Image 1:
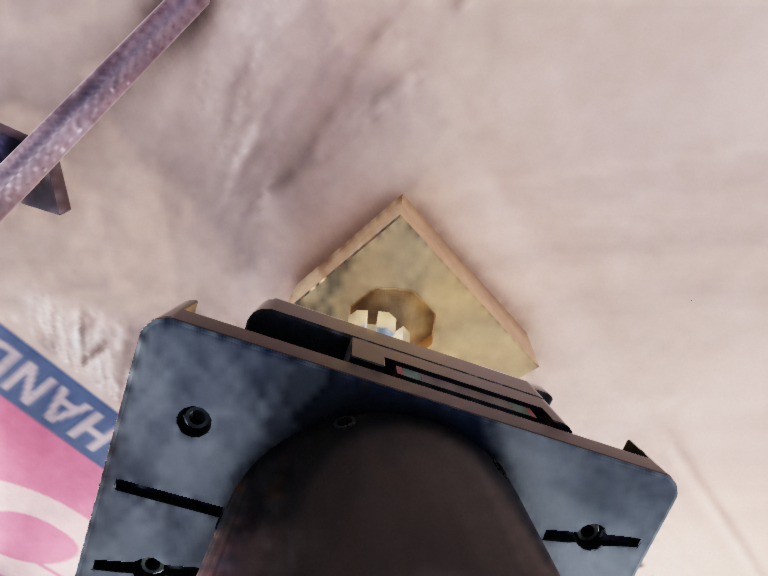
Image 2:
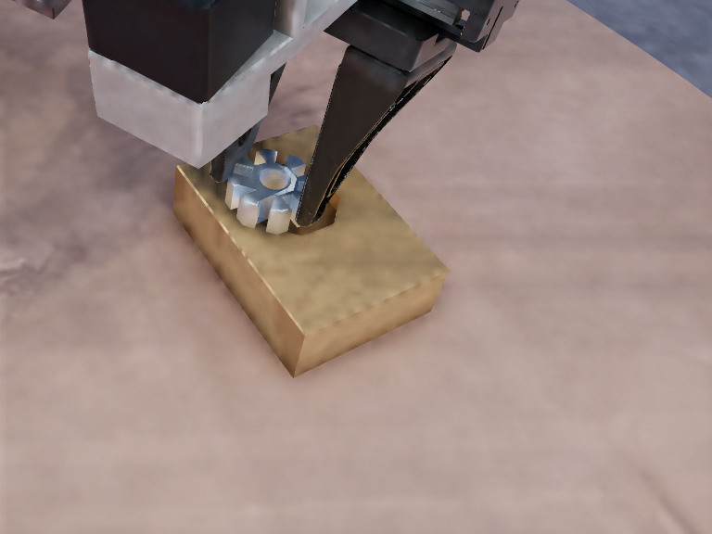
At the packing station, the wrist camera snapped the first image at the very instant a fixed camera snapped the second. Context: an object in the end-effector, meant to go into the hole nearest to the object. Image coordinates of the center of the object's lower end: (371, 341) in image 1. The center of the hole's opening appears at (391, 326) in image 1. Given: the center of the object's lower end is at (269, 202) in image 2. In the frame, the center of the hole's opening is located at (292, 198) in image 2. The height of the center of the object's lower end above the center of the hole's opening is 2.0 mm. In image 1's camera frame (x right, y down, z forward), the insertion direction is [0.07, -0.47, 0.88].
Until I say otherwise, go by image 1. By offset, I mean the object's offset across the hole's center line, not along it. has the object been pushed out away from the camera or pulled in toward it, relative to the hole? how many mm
pushed out away from the camera, 7.6 mm
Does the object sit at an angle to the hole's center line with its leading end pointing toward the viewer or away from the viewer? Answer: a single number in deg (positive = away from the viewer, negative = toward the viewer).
0
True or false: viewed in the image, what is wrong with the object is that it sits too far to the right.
False
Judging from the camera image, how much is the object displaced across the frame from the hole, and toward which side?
6.9 mm toward the left
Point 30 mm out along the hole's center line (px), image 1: (386, 373)
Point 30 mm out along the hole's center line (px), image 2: (305, 137)
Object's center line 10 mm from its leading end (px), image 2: (273, 182)
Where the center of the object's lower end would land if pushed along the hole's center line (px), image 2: (268, 206)
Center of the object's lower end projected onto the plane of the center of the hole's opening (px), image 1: (372, 339)
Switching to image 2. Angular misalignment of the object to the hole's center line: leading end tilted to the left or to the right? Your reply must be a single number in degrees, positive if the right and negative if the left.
0
